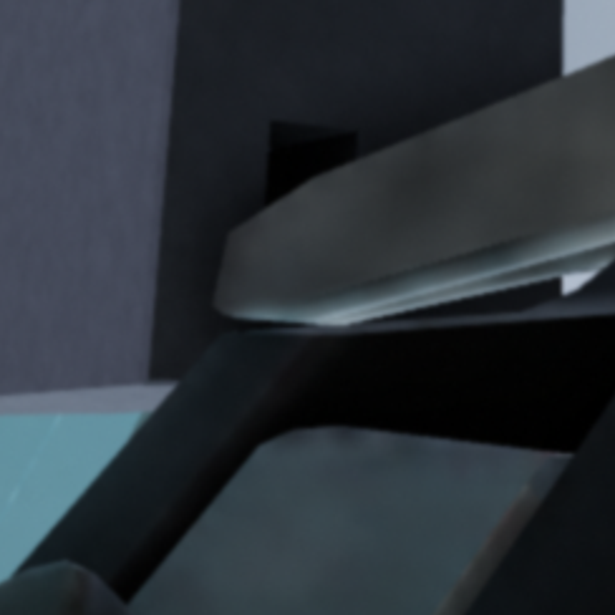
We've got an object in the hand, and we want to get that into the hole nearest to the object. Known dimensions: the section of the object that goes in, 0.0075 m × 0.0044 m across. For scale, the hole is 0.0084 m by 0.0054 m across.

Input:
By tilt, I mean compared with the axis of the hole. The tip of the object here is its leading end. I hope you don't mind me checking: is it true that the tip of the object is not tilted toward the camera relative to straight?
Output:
No

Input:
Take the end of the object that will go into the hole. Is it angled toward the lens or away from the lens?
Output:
Toward the lens

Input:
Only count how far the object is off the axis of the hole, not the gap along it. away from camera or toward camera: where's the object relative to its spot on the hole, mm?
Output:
toward camera, 5.4 mm

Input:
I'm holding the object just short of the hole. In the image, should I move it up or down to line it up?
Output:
up

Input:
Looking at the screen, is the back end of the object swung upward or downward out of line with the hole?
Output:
upward

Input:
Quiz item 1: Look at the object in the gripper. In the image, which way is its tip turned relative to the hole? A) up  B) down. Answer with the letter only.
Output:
B

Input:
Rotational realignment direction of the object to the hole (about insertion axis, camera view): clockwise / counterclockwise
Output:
counterclockwise

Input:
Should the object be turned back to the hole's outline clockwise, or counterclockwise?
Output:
counterclockwise
